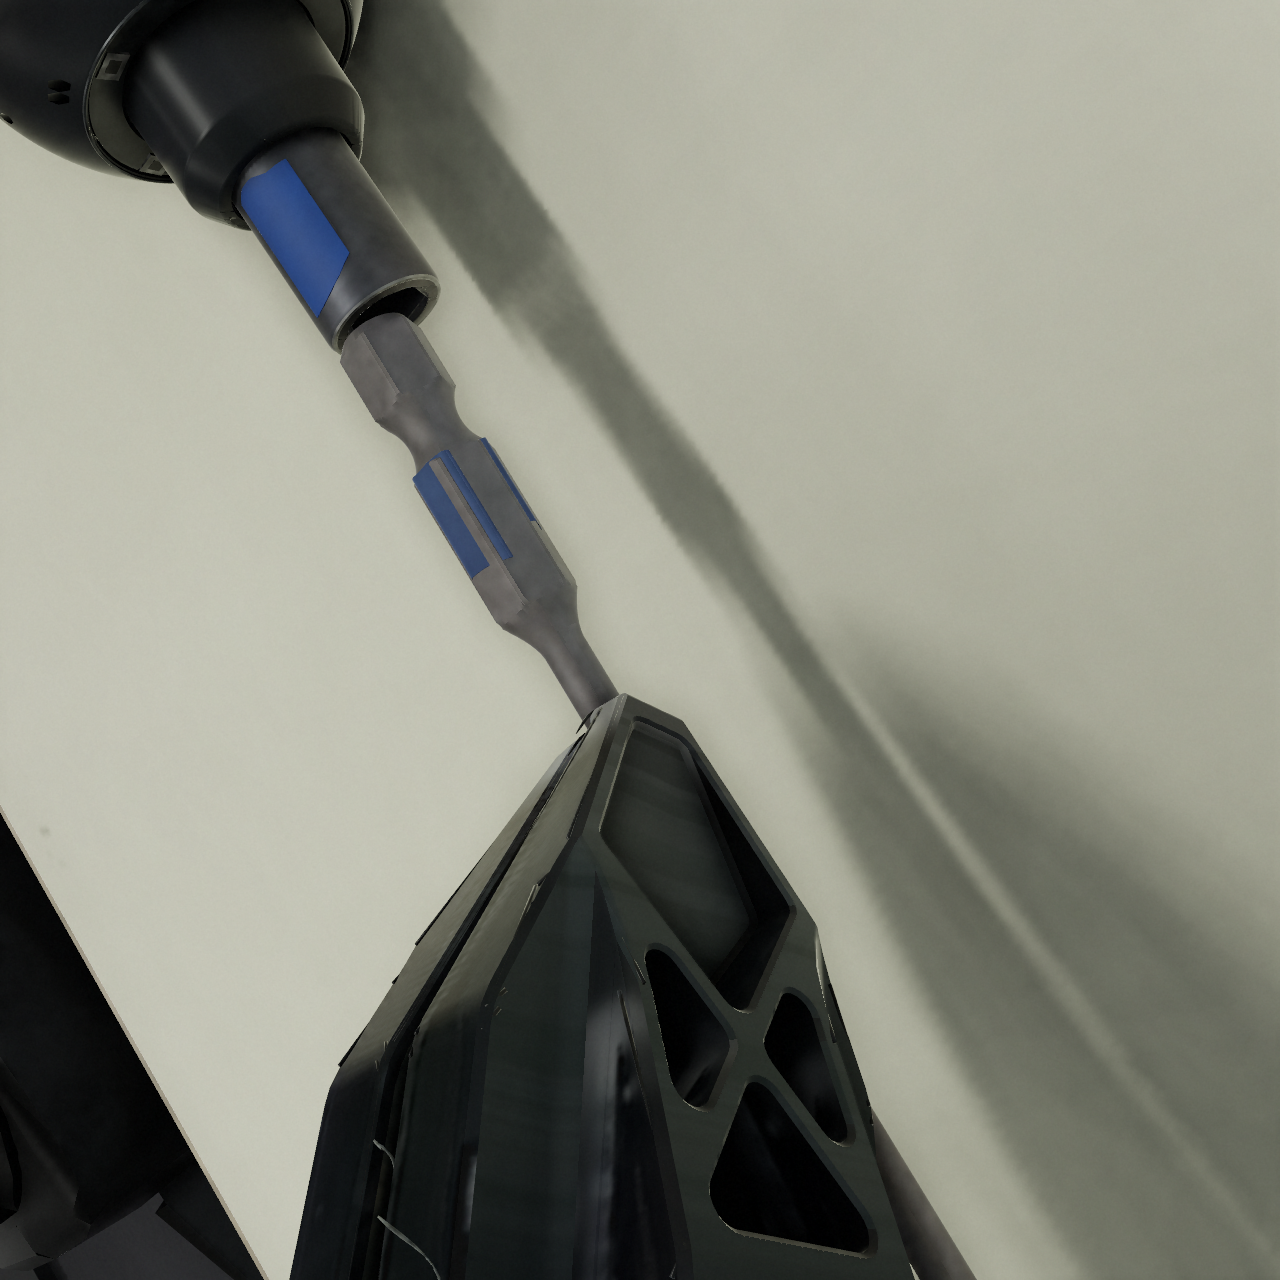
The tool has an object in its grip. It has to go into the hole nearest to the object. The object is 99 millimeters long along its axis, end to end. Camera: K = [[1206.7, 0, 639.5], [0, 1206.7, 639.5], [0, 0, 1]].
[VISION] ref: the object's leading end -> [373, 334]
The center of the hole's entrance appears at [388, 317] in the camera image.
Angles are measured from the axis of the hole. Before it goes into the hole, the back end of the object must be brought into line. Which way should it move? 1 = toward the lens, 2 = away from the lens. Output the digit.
2
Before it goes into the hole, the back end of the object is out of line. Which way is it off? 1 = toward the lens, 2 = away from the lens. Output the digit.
1
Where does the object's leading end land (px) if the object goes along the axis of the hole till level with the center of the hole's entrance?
[366, 322]
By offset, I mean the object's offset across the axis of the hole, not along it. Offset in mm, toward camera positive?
1.6 mm
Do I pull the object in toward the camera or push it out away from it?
Push it out away from the camera, 1.6 mm.
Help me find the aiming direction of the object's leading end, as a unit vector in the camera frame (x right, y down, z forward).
[-0.52, -0.84, 0.13]
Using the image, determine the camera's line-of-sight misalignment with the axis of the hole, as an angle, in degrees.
67
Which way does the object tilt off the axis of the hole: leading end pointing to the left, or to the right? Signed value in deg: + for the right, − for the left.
3
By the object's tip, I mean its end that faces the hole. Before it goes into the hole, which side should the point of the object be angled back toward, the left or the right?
It should be angled back toward the left.
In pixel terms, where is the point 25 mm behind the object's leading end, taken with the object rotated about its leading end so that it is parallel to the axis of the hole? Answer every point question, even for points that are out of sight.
[550, 594]
